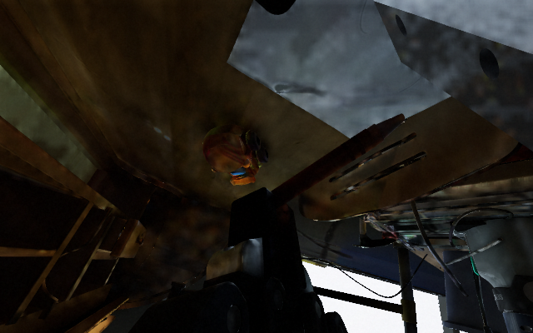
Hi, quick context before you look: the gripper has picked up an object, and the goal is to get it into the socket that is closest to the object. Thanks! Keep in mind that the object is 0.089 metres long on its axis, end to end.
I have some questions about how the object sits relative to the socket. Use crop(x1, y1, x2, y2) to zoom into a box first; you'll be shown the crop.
crop(283, 0, 533, 250)
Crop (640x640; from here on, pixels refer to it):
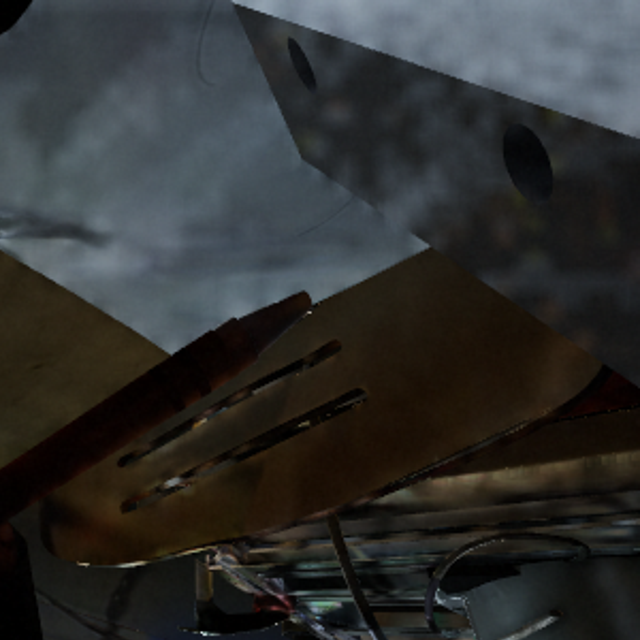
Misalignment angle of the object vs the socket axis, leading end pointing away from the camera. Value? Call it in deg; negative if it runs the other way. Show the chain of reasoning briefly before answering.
If it were straight, the object would be seen about 83° from end-on
It's seen about 71° from end-on
Its tail end leans 83 - 71 = 12° toward the camera, so its leading end points away from the camera
Answer: 12
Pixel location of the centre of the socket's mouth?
(527, 165)
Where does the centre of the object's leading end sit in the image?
(308, 299)
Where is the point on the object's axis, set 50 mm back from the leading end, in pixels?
(47, 467)
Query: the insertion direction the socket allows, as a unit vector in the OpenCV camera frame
[0.72, -0.52, -0.47]
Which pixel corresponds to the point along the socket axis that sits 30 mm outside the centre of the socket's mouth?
(299, 305)
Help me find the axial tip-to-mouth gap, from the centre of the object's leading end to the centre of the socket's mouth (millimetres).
28.6 mm
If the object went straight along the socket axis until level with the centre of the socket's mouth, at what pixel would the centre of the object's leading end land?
(528, 164)
